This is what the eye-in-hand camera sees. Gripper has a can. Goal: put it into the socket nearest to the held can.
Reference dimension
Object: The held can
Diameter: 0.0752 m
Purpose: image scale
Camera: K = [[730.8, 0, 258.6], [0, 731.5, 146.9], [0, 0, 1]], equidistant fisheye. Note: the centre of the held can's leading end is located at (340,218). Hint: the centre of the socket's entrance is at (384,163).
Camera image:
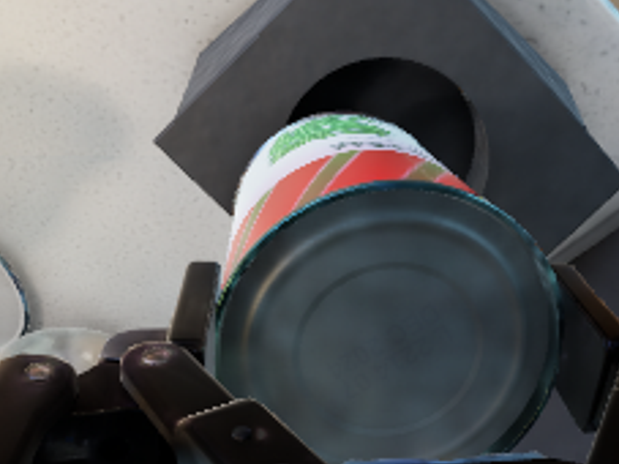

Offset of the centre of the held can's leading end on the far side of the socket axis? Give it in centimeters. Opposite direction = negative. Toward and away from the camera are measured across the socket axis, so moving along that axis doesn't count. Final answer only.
1.1

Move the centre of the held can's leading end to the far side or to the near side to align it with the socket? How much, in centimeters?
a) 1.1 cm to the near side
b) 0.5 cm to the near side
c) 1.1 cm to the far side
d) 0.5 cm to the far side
a

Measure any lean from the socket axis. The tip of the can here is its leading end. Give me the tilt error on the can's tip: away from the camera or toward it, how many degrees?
Away from the camera, 4°

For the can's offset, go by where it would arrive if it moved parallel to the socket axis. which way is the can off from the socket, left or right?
left

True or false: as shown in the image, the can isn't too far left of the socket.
False

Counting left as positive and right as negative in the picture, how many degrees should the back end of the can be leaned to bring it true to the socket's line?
6°

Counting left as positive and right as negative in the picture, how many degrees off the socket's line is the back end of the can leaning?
-6°

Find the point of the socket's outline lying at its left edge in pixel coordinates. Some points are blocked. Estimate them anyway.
(279,173)

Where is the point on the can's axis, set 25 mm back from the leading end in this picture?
(348,239)

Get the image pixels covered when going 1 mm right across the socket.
2.6

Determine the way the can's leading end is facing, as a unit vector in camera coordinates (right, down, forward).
[0.01, -0.17, 0.99]

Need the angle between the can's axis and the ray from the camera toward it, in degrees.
16

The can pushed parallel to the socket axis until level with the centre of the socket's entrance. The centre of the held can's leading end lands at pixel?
(340,195)

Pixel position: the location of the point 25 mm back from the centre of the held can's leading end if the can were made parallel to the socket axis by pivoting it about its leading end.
(340,245)
